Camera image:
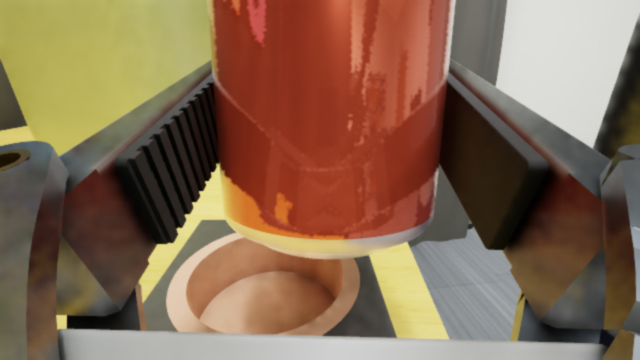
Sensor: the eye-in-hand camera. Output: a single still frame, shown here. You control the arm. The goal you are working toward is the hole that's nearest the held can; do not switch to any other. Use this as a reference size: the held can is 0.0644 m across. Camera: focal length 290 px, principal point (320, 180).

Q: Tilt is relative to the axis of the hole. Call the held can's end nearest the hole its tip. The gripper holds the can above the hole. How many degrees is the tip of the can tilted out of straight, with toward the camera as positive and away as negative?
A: +7°
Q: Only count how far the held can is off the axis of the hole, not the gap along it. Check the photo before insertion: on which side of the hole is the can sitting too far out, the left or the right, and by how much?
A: The right, 22.7 mm
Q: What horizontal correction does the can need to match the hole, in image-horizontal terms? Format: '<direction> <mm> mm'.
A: left 22.7 mm
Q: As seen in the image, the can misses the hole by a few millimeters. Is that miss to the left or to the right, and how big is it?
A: To the right, 22.7 mm
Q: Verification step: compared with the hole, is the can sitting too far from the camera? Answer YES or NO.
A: NO
